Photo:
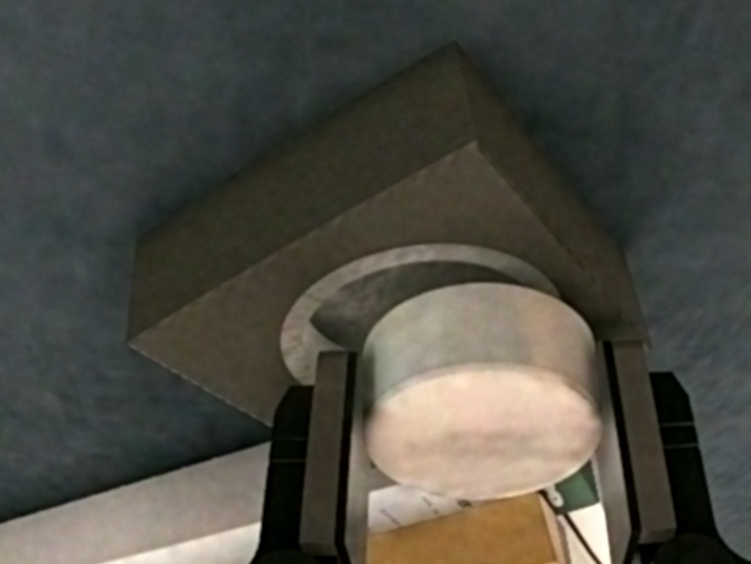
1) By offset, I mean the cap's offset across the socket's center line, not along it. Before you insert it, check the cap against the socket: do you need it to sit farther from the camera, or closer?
Closer

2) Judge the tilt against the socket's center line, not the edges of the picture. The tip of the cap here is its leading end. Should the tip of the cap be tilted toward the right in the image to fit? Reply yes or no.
no

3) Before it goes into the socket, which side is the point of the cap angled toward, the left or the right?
It's angled toward the right.

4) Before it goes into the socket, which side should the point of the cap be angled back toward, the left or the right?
It should be angled back toward the left.

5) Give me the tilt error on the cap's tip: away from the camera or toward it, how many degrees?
Away from the camera, 4°

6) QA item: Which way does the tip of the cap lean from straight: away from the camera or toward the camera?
The tip leans 4° away from the camera.

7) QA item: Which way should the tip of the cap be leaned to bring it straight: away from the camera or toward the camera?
The tip should be leaned 4° toward the camera.

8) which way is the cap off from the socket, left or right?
right

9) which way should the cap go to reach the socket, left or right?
left
